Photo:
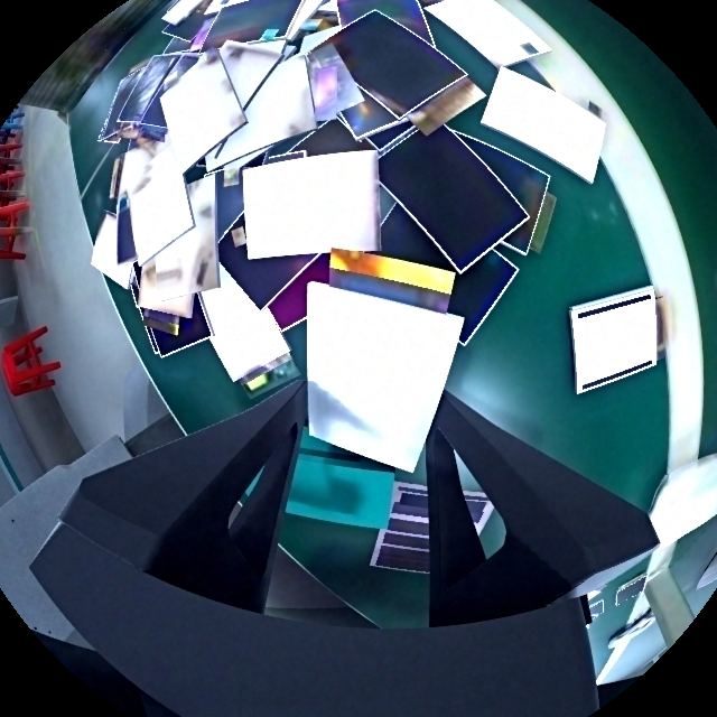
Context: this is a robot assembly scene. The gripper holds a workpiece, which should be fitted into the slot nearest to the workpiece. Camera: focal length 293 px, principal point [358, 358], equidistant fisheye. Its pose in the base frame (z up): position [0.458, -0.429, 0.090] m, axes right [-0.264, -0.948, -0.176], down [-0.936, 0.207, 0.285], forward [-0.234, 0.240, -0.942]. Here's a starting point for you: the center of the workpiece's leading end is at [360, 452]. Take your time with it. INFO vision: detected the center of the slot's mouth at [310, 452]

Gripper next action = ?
Swing the workpiece's rear end 7° left, pivoting on its leading end. Twist it 12° counterclockwise, as seen from its rear end. Move the workpiece 20.4 mm left and 11.7 mm to the far side. Then push it straight in.
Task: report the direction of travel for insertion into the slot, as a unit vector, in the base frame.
[-0.92, 0.28, -0.29]
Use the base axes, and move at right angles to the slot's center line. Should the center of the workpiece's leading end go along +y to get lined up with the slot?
yes
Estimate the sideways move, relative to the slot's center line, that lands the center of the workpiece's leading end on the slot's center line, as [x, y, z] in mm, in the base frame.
[7.9, 21.7, -4.0]
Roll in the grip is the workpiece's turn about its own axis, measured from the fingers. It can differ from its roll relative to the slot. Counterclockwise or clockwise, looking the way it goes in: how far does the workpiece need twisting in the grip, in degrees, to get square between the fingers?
counterclockwise, 19 degrees
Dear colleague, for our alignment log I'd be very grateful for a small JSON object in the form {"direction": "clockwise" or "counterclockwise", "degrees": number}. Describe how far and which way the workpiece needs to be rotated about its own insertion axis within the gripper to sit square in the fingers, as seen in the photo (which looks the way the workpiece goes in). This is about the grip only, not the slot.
{"direction": "counterclockwise", "degrees": 19}
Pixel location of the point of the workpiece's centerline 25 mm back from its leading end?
[367, 406]
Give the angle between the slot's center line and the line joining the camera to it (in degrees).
39
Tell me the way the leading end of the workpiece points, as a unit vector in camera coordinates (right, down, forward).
[-0.09, 0.83, 0.55]
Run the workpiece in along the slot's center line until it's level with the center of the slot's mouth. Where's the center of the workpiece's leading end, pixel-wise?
[360, 467]
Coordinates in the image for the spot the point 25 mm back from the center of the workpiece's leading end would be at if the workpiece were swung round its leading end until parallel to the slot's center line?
[358, 405]
